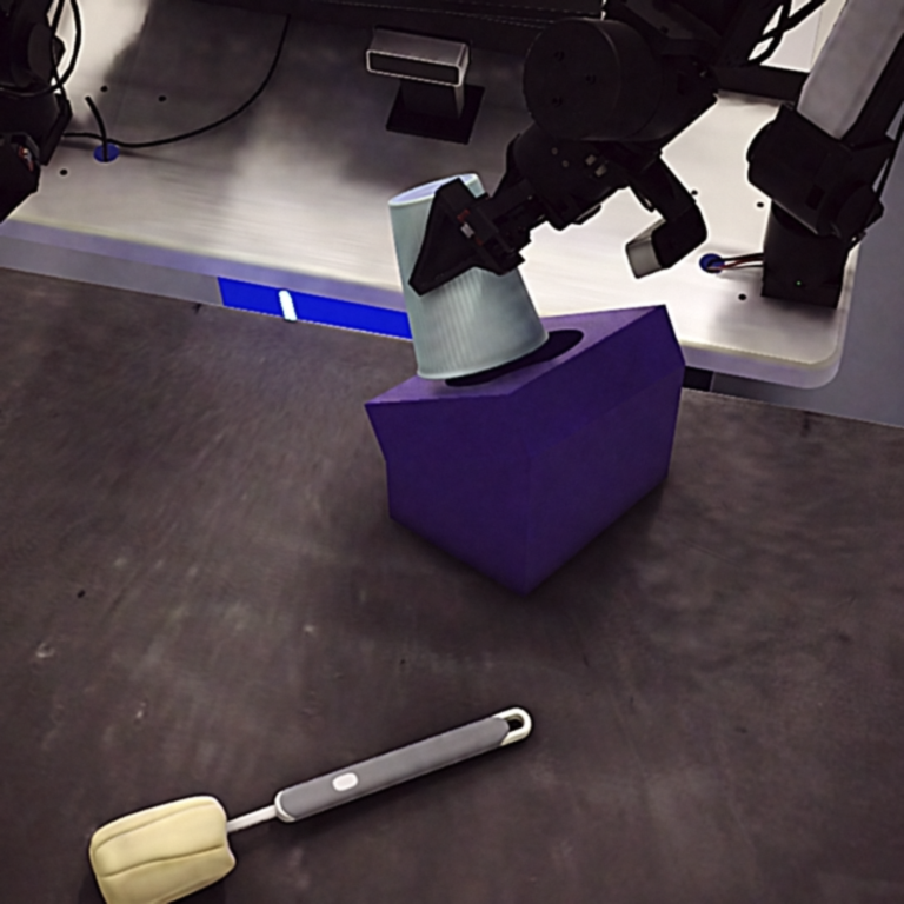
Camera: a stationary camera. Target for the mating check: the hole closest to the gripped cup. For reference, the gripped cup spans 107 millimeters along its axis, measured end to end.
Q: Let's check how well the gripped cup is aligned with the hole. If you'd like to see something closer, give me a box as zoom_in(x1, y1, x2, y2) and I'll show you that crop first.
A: zoom_in(300, 130, 660, 490)
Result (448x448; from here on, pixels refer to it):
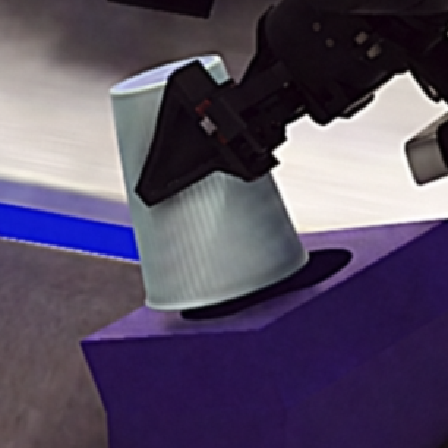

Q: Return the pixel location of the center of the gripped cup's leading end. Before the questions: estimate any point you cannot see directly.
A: [228, 281]

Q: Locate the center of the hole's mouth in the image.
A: [266, 283]

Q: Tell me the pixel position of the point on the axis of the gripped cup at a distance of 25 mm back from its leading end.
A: [214, 233]

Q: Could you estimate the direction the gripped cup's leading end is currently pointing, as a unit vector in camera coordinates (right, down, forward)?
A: [0.29, 0.92, 0.27]

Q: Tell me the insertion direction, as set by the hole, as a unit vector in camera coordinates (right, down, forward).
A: [0.34, 0.91, 0.25]

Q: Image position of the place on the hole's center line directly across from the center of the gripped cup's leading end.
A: [261, 267]

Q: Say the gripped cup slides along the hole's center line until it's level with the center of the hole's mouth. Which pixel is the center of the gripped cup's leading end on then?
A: [234, 296]

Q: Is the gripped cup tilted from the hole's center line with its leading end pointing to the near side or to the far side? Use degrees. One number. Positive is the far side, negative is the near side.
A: 1

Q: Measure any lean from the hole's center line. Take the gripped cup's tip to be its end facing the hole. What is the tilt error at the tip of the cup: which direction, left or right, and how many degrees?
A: Left, 3°

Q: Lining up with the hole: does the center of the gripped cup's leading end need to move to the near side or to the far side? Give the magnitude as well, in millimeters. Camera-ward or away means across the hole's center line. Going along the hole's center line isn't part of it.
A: Can't tell exactly from this view: probably between 0 mm and 14 mm to the far side. I'd look again from closer, or from another side.
